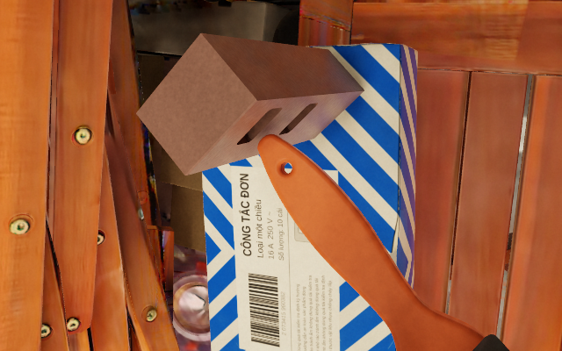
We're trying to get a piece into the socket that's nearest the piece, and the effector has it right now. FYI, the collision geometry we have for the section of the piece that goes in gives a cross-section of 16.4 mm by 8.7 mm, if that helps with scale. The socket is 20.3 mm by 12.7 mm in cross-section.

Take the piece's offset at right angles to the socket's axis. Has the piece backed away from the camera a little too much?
Yes
